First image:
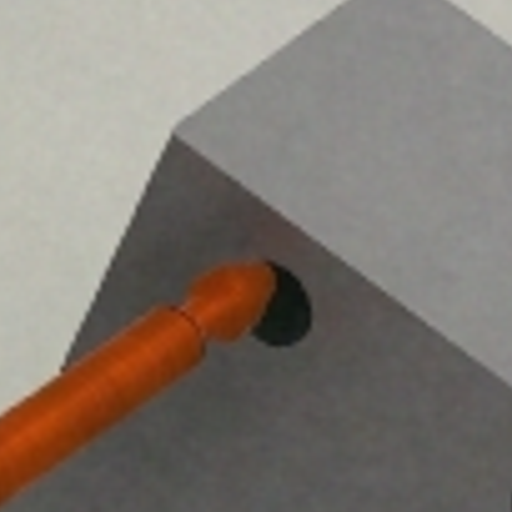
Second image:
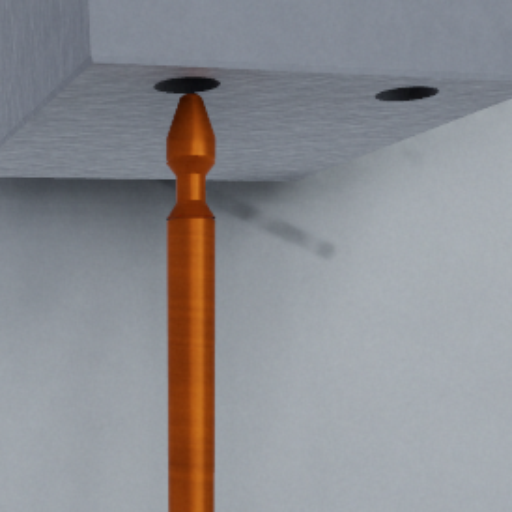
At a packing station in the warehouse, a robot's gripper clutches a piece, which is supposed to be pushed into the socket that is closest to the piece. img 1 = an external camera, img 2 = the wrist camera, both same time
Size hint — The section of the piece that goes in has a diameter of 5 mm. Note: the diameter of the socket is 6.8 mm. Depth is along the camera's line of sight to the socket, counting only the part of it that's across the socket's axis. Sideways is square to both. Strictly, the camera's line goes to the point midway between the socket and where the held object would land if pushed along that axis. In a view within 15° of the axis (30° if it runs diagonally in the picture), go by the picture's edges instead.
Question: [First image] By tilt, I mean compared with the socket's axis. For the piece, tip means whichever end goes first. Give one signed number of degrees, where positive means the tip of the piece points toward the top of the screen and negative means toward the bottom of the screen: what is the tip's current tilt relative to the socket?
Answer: -2

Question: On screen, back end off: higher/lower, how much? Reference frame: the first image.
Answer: Higher, 2°

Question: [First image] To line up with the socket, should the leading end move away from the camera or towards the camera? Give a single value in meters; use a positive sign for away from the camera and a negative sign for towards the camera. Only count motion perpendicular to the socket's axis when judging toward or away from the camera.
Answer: 0.003

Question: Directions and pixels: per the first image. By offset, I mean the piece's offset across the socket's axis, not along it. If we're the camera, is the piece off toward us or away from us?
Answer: toward us

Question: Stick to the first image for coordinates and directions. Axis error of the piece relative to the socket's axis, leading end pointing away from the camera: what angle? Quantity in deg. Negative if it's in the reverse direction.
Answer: 0

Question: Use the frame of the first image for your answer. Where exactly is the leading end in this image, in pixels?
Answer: (265, 275)

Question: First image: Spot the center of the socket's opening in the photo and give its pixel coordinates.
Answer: (270, 303)

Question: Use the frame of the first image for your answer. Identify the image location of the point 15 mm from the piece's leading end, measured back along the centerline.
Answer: (145, 358)

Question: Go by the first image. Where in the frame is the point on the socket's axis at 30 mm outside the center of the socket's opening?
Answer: (37, 486)

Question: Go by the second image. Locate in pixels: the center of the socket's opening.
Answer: (186, 85)

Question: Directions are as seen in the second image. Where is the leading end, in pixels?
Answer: (190, 95)

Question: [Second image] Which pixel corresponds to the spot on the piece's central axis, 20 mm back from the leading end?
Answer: (191, 306)

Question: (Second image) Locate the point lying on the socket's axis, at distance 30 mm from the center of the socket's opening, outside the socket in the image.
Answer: (194, 390)

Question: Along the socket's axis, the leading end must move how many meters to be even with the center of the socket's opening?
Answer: 0.002 m

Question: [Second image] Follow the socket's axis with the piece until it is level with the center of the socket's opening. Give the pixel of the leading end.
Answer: (190, 77)

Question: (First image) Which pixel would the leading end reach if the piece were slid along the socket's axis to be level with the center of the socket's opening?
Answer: (276, 266)
